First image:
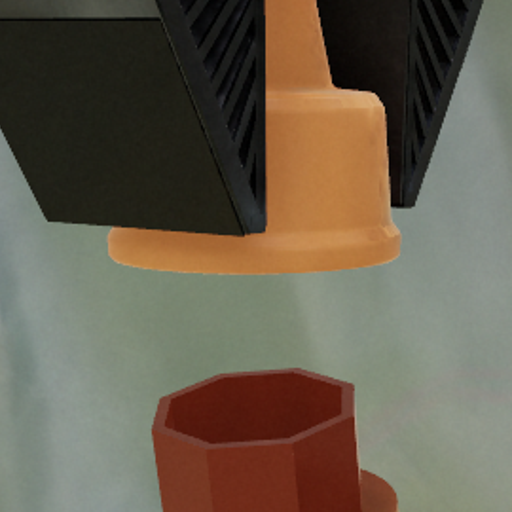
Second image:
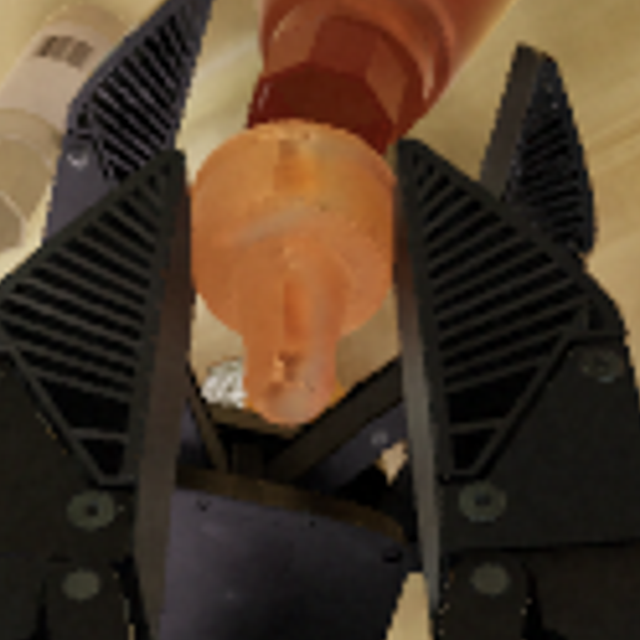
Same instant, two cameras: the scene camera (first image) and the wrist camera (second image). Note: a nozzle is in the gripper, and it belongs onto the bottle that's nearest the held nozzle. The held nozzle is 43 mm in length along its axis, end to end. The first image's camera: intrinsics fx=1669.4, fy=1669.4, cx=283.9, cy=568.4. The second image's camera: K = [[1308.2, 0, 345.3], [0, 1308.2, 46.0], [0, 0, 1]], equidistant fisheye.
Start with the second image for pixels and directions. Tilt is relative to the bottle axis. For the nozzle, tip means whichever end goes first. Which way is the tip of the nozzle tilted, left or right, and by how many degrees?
Left, 11 degrees
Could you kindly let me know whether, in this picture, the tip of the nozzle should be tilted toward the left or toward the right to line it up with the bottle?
The tip should be tilted toward the right.
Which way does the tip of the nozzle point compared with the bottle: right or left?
Left
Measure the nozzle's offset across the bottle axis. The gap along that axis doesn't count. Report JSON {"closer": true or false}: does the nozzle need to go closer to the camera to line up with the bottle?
{"closer": true}
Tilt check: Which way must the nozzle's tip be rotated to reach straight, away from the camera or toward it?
The tip must be rotated 4° toward the camera.
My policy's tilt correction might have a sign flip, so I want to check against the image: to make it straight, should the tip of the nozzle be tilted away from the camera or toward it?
The tip should be tilted toward the camera.
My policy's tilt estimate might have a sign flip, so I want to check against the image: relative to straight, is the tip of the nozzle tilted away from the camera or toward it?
The tip is tilted away from the camera.
